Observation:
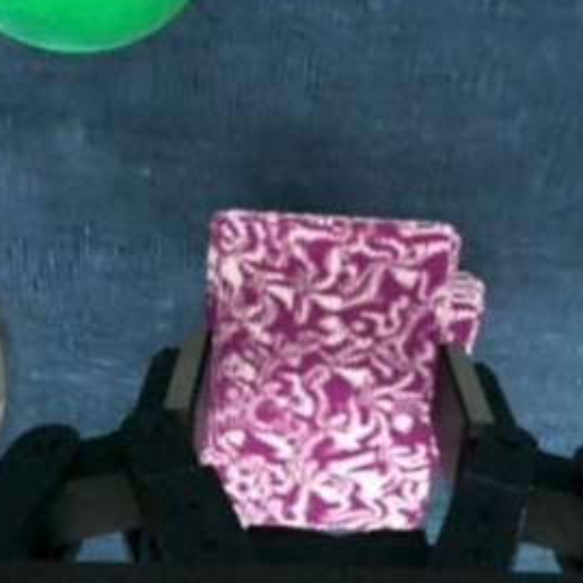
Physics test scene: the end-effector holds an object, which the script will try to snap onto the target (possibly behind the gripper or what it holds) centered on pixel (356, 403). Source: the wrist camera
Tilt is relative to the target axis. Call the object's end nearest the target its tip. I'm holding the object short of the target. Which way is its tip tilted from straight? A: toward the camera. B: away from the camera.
B
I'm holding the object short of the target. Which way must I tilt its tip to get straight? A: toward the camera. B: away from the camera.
A
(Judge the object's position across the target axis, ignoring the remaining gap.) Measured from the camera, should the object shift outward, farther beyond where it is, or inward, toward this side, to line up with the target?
Outward
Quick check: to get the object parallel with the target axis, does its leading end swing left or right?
Right
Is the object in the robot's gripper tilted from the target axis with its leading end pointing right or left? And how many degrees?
Left, 6°
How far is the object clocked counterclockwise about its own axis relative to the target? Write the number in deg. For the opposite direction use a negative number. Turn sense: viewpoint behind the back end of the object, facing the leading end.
7
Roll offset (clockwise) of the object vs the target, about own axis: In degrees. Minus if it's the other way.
-7
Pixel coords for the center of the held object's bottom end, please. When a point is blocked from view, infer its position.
(322, 372)
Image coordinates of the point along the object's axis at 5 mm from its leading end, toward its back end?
(323, 383)
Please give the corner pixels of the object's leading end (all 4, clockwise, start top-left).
(214, 207), (453, 222), (413, 516), (201, 511)
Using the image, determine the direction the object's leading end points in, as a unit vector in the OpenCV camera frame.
[-0.08, -0.29, 0.95]
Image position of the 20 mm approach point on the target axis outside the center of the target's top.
(354, 443)
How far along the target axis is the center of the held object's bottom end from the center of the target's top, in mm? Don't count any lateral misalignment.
29 mm
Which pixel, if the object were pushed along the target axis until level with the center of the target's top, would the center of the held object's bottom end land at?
(329, 321)
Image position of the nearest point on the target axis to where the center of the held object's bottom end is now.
(353, 463)
